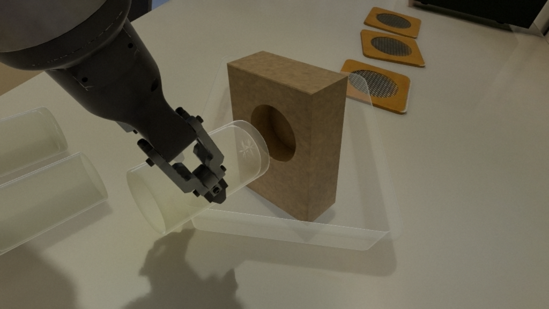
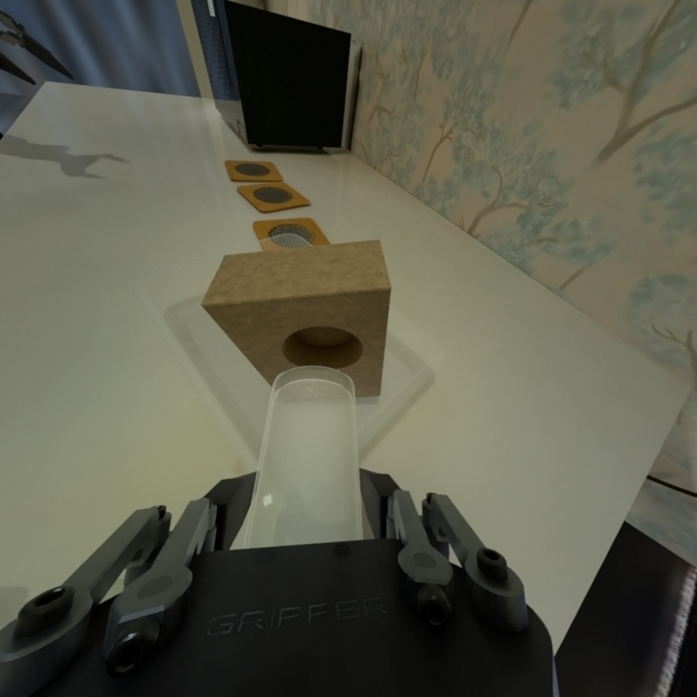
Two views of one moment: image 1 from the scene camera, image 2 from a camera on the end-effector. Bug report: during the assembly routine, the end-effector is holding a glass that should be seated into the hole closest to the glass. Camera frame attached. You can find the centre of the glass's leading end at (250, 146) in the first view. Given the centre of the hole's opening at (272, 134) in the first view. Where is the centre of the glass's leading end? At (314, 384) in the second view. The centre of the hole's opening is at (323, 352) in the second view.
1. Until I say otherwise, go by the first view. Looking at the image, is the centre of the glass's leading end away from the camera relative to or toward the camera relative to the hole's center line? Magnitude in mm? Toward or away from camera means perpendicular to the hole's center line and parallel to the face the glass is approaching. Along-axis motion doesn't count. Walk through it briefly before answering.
The first view: leading end at (250, 146), hole at (272, 134)
The second view: leading end at (314, 384), hole at (323, 352)
Let g be the gap along the axis, d the offset away from the first view's camera, and s the offset downward in the first view
s ≈ 0.4 mm
In the first view it looks 26.1 mm out along the axis: 0.8 g + 0.6 d = 26.1
In the second view it looks -6.1 mm across the axis (right is positive): -0.62 d + 0.78 s = -6.1
Solving: g = 24.9 mm, d = 10.3 mm
Answer: away, 10.3 mm
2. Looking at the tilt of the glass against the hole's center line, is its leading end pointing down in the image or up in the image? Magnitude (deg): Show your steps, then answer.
Leading end at (250, 146)
50 mm back along its center line: (211, 168)
If it were straight, that would be at (211, 168)
The difference has a component of 0.8 px up in the image
At about 1.05 px/mm, that's 0.8 / 1.05 = 0.8 mm
Its back end leans asin(0.8 / 50) = 1° that way, so its leading end points down in the image
Answer: down, 1°
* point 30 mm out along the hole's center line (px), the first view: (251, 146)
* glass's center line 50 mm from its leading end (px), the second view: (310, 452)
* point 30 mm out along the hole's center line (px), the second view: (322, 385)
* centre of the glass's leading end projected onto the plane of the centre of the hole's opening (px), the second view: (316, 357)
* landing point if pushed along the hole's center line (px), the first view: (267, 137)
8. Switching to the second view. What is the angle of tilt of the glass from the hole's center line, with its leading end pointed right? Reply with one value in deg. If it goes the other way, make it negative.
1
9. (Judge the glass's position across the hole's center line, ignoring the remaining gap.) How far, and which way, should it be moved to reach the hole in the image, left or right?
6.0 mm right
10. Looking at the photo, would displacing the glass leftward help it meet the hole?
No
